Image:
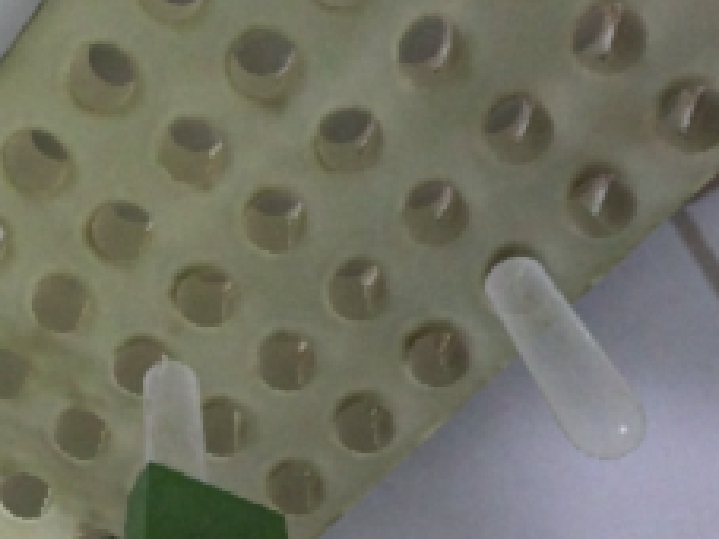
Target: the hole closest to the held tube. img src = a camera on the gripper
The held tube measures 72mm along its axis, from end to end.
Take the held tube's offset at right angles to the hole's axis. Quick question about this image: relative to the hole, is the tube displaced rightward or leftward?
It's displaced rightward.
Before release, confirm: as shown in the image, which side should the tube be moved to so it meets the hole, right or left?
Left
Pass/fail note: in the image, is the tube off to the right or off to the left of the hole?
Off to the right
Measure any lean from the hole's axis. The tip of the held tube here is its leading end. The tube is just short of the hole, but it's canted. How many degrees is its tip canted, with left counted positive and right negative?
+7°
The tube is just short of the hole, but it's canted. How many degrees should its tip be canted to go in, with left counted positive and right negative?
-7°
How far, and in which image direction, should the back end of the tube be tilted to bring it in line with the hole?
7° to the left
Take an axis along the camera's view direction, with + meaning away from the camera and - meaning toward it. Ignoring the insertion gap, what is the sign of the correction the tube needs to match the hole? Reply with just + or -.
-
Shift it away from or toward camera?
Toward
